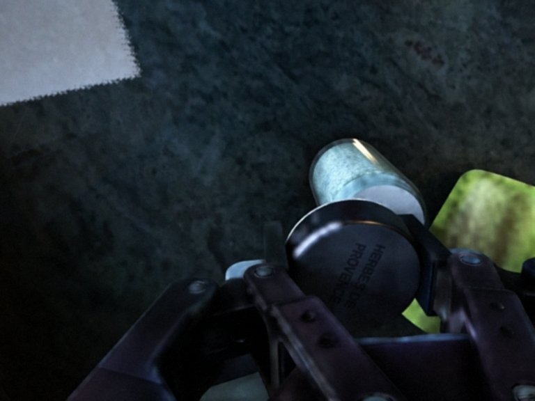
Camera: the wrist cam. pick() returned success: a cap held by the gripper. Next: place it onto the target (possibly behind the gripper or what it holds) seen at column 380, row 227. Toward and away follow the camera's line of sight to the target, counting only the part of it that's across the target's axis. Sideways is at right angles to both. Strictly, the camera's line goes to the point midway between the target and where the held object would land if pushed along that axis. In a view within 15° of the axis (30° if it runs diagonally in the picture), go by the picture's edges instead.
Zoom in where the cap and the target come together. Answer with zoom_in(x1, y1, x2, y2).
zoom_in(160, 80, 460, 380)
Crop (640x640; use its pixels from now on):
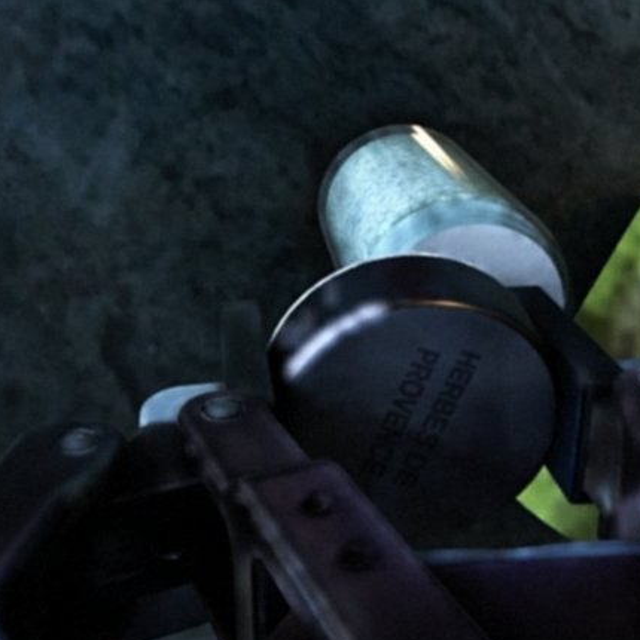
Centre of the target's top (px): [471, 313]
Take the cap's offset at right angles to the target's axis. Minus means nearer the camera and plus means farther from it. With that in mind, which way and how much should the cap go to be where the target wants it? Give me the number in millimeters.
+12 mm
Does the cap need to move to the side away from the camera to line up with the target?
Yes
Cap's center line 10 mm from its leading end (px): [410, 411]
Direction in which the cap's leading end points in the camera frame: [-0.02, -0.43, 0.90]
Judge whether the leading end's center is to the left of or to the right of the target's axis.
Left
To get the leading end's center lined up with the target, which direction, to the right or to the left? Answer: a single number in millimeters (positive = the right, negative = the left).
17
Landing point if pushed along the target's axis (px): [368, 305]
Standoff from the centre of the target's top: 31 mm
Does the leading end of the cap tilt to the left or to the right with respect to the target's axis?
Right
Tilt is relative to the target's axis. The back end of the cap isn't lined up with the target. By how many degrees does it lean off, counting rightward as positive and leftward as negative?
-3°
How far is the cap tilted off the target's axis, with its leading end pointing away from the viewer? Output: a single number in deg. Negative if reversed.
-6
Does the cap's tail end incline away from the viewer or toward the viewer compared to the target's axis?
Away
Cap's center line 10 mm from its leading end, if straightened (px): [410, 404]
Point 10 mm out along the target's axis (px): [485, 334]
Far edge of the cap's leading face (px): [455, 471]
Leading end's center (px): [398, 375]
